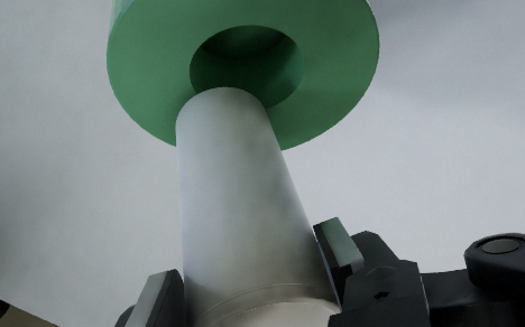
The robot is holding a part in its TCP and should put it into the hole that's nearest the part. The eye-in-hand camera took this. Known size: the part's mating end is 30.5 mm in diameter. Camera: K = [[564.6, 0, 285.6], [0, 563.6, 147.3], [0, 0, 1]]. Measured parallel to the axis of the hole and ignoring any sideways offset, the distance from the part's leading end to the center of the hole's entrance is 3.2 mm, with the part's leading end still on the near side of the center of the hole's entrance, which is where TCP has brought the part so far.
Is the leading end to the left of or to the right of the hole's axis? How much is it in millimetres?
9.6 mm left
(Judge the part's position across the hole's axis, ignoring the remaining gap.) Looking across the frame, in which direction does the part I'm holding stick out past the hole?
To the left.
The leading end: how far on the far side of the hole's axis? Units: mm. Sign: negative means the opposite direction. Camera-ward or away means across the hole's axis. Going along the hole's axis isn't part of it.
+17.4
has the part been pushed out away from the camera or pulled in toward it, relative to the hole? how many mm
pushed out away from the camera, 17.4 mm
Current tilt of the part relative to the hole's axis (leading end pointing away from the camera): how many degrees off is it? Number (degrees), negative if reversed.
+8
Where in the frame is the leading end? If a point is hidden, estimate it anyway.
(221, 124)
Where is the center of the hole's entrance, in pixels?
(247, 72)
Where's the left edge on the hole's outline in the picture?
(189, 78)
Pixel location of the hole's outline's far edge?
(251, 112)
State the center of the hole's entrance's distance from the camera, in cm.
16.8 cm
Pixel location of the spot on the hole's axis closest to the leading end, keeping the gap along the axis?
(248, 79)
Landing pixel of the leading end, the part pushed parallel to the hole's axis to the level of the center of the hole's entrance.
(221, 116)
